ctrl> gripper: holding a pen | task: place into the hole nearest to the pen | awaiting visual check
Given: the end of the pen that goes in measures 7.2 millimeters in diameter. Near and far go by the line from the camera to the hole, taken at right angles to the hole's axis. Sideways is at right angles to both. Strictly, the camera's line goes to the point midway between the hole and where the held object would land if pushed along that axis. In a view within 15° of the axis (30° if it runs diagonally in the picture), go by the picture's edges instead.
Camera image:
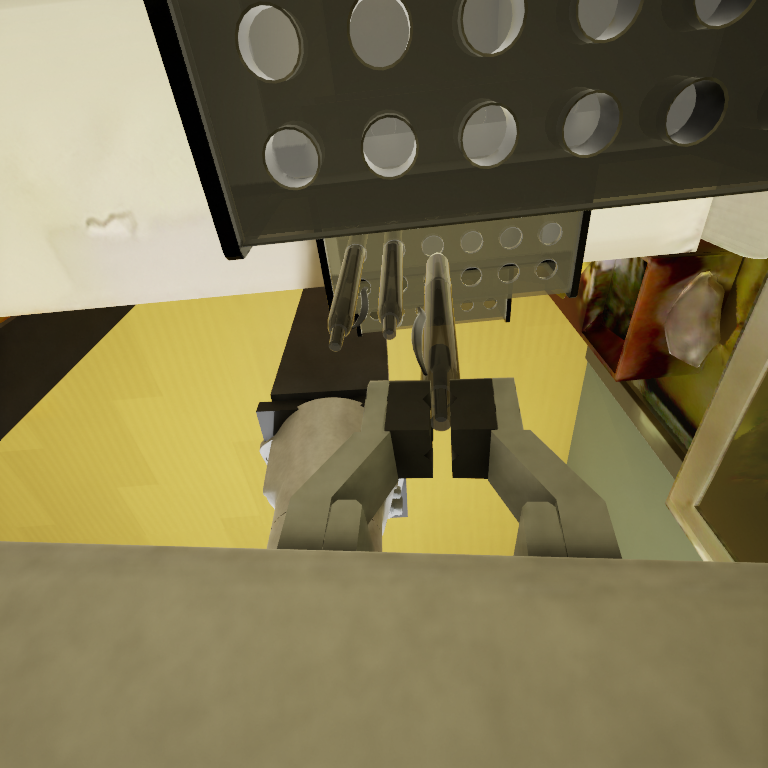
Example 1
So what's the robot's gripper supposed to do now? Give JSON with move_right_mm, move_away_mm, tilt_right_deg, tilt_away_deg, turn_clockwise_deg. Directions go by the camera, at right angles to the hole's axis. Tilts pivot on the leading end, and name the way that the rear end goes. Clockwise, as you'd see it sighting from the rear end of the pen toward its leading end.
{"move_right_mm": -0.5, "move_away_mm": 0.7, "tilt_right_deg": 5, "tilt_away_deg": 7, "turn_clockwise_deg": 0}
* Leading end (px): (437,255)
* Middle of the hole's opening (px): (433,246)
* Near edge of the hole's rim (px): (429,237)
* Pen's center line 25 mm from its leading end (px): (437,270)
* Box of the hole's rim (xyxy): [422, 236, 443, 256]
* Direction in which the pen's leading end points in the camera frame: [0.10, -0.51, 0.86]
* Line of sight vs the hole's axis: 19°
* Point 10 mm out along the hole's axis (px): (435,253)
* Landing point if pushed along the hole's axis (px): (433,245)
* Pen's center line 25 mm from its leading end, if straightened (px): (443,274)
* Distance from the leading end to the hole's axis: 0.9 mm
